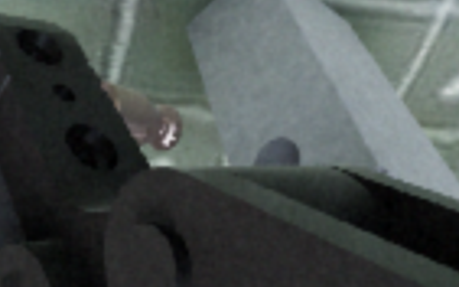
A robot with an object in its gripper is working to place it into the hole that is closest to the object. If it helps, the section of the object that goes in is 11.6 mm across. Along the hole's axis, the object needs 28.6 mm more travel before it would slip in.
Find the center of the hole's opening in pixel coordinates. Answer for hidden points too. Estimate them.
(275, 165)
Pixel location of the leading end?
(169, 128)
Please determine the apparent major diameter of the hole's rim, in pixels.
60
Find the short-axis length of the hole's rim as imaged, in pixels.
44
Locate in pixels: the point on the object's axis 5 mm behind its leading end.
(147, 124)
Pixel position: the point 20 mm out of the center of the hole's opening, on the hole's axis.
(205, 125)
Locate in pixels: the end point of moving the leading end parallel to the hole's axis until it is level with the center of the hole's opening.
(274, 186)
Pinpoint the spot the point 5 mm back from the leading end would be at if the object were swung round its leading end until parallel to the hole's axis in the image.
(148, 117)
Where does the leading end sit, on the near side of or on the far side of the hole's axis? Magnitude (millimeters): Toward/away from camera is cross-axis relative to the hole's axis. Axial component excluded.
2.2 mm to the near side
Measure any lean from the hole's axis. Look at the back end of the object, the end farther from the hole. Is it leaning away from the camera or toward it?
Toward it
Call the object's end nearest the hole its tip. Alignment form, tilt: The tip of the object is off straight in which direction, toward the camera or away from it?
The tip is off straight by 6° away from the camera.
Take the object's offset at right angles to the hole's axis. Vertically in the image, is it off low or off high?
Low
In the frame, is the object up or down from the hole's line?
It's down from the line in the frame.
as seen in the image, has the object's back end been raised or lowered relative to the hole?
it's been lowered.
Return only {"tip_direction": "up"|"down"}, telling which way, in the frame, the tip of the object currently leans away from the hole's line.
{"tip_direction": "up"}
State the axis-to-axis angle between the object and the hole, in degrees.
15
